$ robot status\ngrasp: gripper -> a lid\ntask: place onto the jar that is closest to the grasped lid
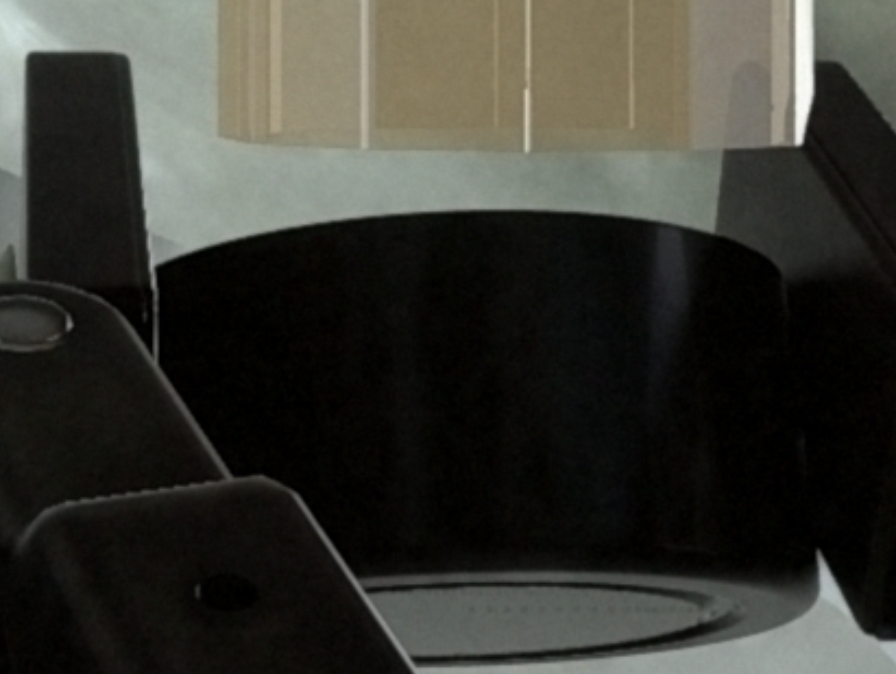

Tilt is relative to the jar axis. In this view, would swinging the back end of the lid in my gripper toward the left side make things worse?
No
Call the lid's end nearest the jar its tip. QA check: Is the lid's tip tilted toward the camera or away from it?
The tip is tilted 21.3° away from the camera.
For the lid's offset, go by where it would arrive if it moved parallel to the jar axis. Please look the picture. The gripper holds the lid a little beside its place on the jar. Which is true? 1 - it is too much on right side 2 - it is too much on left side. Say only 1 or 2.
2
